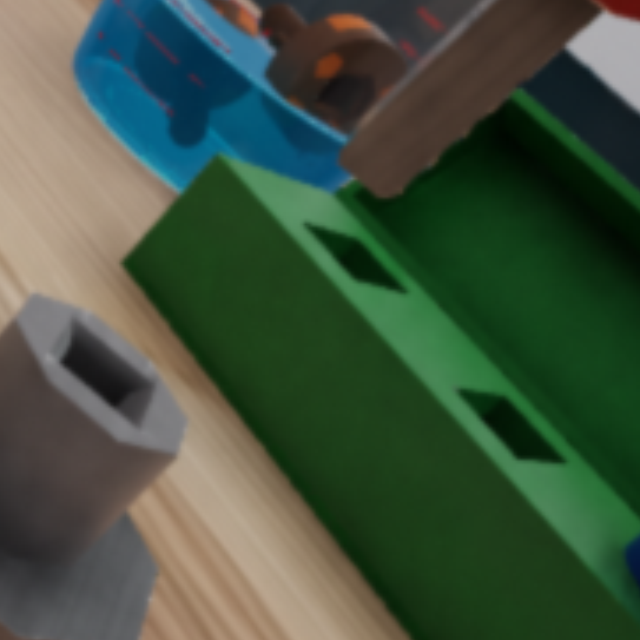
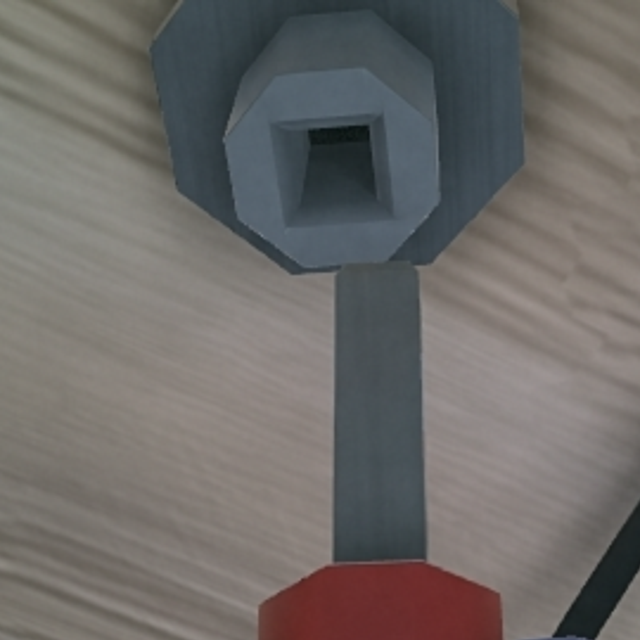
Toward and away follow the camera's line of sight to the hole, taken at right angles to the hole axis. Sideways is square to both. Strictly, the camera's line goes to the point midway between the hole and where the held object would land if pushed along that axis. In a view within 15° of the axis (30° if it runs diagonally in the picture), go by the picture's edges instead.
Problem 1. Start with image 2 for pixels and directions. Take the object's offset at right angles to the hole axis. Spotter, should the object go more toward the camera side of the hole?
No

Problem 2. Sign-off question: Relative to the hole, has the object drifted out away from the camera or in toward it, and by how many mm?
In toward the camera, 5.7 mm

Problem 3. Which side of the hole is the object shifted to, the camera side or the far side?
The camera side, 5.7 mm.

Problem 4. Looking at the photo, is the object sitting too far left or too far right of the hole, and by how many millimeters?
Too far right, 5.8 mm

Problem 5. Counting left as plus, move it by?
5.8 mm

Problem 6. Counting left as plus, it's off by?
-5.8 mm

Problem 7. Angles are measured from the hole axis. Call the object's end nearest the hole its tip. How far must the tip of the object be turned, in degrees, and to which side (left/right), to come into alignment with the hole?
4 degrees, right

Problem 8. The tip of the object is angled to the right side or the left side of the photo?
It is angled to the left side.

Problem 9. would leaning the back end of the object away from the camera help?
no

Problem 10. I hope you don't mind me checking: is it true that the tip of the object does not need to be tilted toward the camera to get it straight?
Yes
